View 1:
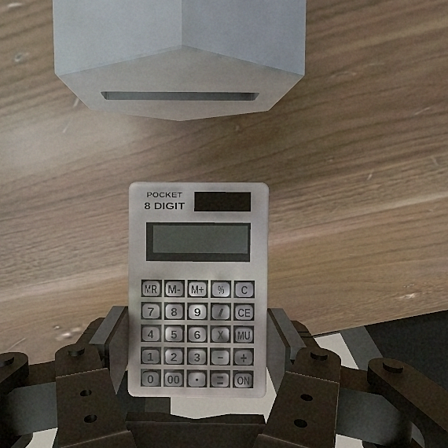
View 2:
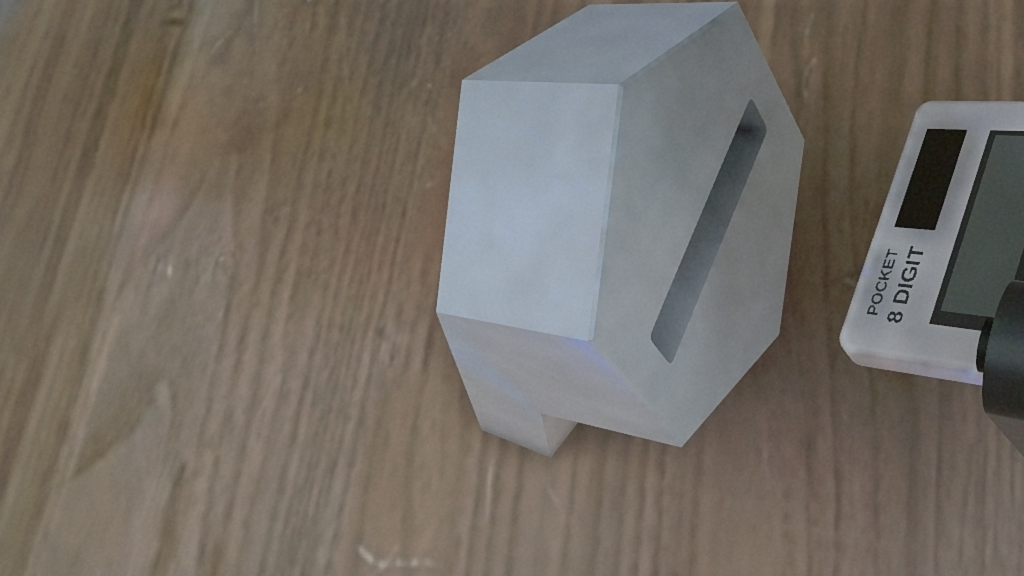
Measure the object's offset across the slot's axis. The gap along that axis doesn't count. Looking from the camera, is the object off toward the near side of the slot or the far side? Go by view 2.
Far side
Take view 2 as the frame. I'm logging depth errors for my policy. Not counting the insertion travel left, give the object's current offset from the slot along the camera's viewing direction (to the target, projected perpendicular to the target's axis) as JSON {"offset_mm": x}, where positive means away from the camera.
{"offset_mm": 8}
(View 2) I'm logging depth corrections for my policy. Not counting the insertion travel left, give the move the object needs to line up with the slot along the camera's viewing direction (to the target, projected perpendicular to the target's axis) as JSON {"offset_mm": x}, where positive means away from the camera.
{"offset_mm": -8}
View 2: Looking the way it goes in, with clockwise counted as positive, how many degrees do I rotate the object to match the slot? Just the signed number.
+3.0
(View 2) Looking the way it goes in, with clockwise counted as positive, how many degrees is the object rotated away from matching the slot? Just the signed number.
-3.0
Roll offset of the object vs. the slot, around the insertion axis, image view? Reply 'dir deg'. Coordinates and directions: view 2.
ccw 3.0
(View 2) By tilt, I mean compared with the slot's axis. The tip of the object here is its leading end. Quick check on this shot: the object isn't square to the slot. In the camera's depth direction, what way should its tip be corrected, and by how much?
Toward the camera, 3.7°
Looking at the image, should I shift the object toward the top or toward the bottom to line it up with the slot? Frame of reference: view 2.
Shift it toward the bottom of the image.
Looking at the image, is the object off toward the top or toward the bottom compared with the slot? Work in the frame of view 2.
It's off toward the top of the image.
